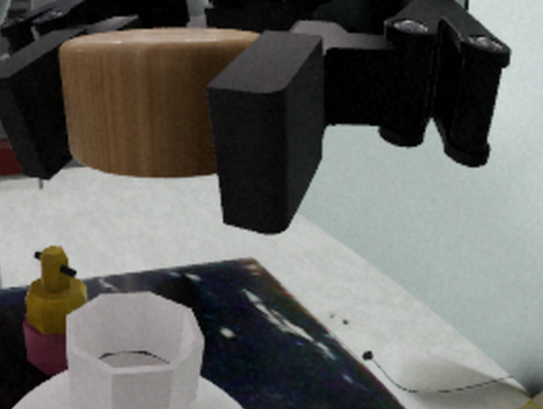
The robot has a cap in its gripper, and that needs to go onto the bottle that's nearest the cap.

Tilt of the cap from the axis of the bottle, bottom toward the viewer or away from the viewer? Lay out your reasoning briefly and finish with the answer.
If it were straight, the cap would be seen about 77° from end-on
It's seen about 72° from end-on
Its top leans 77 - 72 = 5° toward the viewer, so its bottom points away from the viewer
=> Away
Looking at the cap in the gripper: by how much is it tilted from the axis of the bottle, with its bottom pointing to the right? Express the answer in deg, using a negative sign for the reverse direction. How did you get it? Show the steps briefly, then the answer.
Bottom at [168, 143]
10 mm back along its center line: [166, 78]
If it were straight, that would be at [170, 77]
The difference has a component of 4.8 px to the left
At about 6.9 px/mm, that's 4.8 / 6.9 = 0.7 mm
Its top leans asin(0.7 / 10) = 4° that way, so its bottom points to the right
=> 4
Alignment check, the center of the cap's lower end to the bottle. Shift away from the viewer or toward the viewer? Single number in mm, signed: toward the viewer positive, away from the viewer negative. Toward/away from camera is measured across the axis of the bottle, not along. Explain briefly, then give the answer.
Bottom at [168, 143], bottle at [132, 328]
Gap along the axis ≈ 30.5 mm
Pushed straight on, it lands at [159, 311]
Its miss has a component of 17.6 px away from the viewer
Scale that way ≈ 3.28 px/mm
Offset = 17.6 / 3.28 = 5.4 mm
=> 5.4
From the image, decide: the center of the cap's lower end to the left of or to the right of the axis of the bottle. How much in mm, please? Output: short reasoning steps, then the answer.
Bottom at [168, 143], bottle at [132, 328]
Gap along the axis ≈ 30.5 mm
Pushed straight on, it lands at [159, 311]
Its miss has a component of 26.0 px to the right
Scale that way ≈ 5.71 px/mm
Offset = 26.0 / 5.71 = 4.6 mm
=> Right, 4.6 mm
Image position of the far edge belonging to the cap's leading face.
[166, 118]
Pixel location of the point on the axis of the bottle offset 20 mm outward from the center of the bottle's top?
[135, 218]
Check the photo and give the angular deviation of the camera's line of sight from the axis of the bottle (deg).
54 deg
